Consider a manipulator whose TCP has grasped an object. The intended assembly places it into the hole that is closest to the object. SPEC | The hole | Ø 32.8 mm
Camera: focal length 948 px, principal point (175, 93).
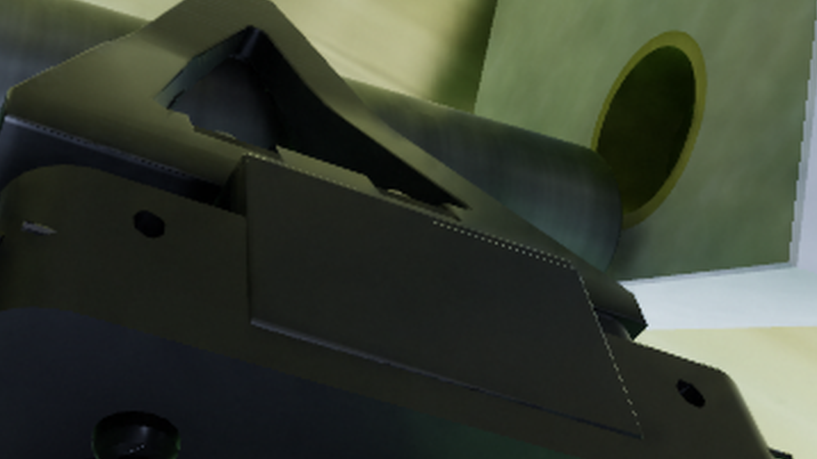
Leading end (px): (560, 225)
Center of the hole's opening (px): (641, 129)
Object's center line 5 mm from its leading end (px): (539, 220)
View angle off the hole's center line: 64.4°
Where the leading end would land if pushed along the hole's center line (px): (591, 234)
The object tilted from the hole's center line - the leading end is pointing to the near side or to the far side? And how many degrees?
Far side, 17.0°
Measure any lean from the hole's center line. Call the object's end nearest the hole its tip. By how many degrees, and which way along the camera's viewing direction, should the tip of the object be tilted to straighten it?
17.0° toward the camera
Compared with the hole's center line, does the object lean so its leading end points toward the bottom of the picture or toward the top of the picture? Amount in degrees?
Up, 1.2°
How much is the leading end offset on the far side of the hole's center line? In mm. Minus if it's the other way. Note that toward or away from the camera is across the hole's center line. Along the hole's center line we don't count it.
5.7
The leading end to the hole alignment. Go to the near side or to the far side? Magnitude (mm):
Near side, 5.7 mm
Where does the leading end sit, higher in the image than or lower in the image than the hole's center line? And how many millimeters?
Lower, 21.8 mm
